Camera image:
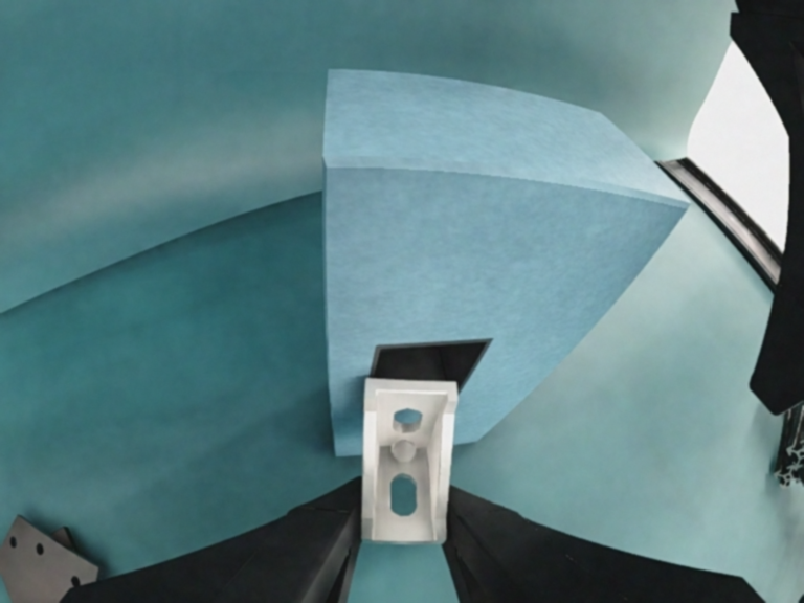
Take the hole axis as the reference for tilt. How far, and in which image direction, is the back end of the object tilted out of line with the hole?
7° to the left
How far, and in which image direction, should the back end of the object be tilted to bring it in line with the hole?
7° to the right
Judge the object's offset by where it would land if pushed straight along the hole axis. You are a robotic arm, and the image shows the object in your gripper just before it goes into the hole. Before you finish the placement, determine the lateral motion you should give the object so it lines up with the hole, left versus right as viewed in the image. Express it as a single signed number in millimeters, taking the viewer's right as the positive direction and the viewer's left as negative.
+4.8 mm
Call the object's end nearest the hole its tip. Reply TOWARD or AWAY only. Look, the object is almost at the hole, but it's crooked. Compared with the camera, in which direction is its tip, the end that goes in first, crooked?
AWAY
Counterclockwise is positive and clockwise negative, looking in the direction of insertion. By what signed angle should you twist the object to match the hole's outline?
-4°
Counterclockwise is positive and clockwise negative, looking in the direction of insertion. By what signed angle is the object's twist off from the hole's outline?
+4°
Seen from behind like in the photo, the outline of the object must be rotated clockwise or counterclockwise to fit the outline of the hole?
clockwise
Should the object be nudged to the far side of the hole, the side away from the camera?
No
